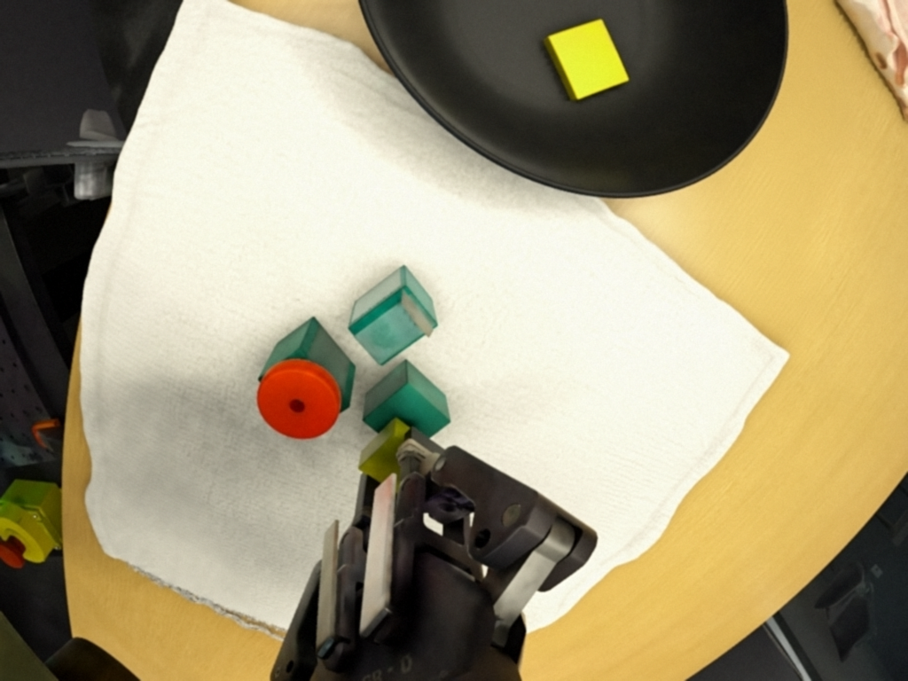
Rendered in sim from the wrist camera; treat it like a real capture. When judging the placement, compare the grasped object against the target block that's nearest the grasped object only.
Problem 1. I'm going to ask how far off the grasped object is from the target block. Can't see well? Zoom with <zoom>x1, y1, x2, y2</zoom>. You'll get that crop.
<zoom>280, 310, 490, 520</zoom>
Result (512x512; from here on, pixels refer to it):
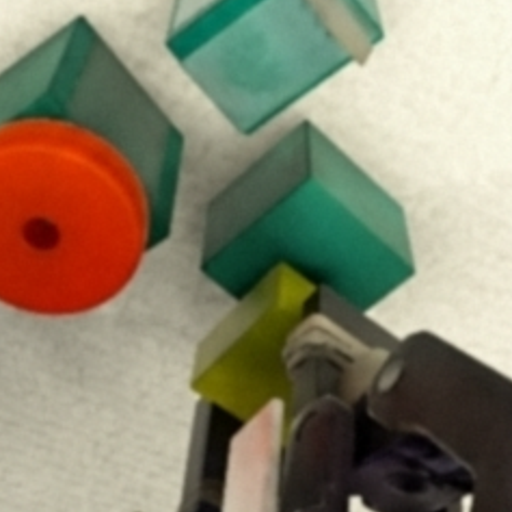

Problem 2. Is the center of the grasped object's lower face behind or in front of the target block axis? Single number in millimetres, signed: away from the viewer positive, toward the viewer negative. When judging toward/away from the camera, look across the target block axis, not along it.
11.2

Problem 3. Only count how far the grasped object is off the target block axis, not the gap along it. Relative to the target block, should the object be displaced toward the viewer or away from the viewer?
Toward the viewer

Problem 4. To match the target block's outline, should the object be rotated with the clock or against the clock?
with

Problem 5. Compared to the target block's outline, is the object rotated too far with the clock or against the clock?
against

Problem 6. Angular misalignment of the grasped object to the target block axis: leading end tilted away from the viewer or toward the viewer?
away

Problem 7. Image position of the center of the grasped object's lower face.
(295, 345)

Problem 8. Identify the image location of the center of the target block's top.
(308, 273)

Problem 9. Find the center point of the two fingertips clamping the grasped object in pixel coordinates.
(300, 371)

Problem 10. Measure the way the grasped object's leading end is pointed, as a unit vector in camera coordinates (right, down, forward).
[-0.08, -0.35, 0.93]

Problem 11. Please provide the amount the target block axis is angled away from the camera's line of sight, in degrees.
35

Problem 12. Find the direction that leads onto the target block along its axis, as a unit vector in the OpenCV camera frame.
[-0.12, -0.42, 0.90]

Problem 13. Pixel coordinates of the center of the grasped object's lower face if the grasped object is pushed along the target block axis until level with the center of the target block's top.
(294, 318)
